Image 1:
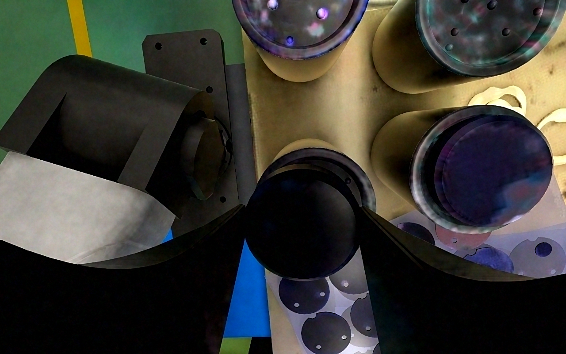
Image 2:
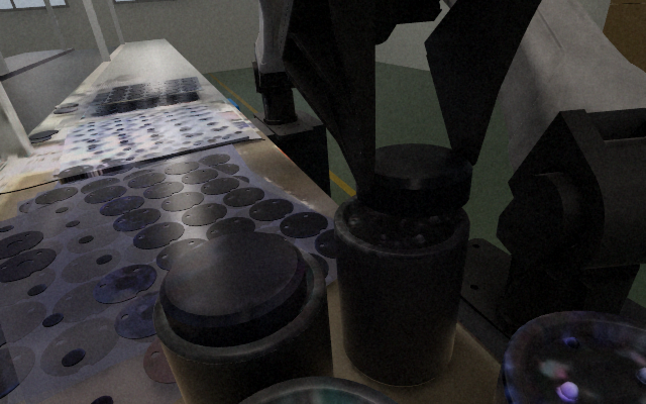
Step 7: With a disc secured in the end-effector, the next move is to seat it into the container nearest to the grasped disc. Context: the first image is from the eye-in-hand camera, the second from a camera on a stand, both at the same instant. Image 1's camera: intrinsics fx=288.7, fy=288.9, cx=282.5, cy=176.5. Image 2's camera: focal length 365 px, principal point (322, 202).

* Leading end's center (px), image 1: (302, 217)
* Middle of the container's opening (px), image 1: (313, 210)
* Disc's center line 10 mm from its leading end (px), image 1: (302, 224)
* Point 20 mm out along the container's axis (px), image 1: (315, 221)
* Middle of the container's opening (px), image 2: (399, 214)
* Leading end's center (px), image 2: (411, 190)
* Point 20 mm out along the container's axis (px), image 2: (400, 181)
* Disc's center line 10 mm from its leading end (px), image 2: (411, 173)
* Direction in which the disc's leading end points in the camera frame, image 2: [0.07, 0.89, 0.45]
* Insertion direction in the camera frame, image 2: [0.07, 0.88, 0.47]
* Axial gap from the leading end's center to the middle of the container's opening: 13.1 mm
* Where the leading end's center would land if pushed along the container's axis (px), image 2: (410, 212)
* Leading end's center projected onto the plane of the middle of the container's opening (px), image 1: (302, 209)

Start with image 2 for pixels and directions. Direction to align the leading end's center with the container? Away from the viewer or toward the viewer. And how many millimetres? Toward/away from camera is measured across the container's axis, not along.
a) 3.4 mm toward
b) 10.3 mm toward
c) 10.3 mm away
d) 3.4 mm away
a

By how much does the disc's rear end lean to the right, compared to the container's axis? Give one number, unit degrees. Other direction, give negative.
0

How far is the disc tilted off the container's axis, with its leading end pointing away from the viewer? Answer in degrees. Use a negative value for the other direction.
-2

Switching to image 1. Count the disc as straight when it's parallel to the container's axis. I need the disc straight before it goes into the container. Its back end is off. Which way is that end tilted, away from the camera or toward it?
Away from the camera.

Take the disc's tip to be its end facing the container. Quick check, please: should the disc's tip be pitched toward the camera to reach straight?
No
